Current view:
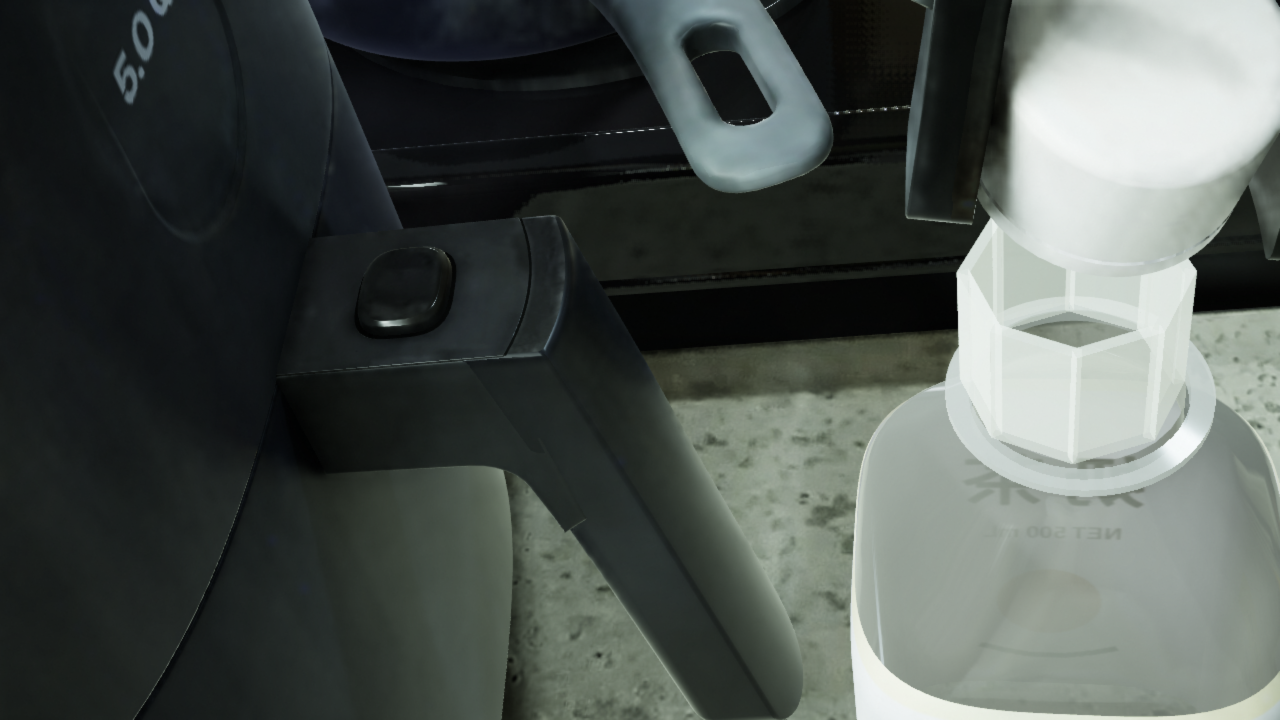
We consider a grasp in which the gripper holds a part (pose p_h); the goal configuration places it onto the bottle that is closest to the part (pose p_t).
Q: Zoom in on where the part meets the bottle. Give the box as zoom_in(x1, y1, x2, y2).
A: zoom_in(660, 0, 1280, 620)
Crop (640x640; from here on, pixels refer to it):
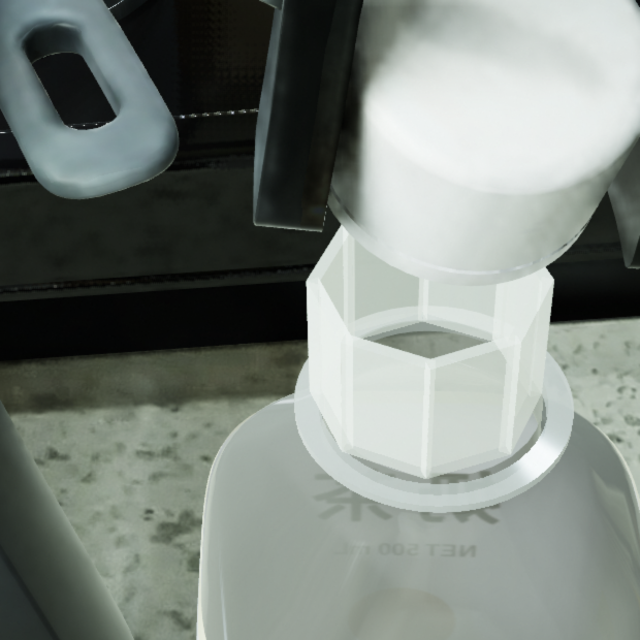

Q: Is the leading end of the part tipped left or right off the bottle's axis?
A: left

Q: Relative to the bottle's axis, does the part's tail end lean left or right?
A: right

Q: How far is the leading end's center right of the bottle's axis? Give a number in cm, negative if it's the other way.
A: 0.24

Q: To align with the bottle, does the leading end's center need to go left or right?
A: left

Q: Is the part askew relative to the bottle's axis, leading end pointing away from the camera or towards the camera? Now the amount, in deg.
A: away, 21°

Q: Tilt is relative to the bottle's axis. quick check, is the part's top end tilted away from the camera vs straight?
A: no

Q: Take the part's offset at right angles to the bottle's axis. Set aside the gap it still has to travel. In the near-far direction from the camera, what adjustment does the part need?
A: Move it nearer the camera.

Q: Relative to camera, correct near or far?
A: Near
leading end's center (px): (453, 157)
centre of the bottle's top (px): (427, 278)
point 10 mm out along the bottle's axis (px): (428, 212)
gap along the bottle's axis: 0.98 cm
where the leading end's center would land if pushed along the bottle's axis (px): (451, 222)
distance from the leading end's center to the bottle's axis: 0.94 cm
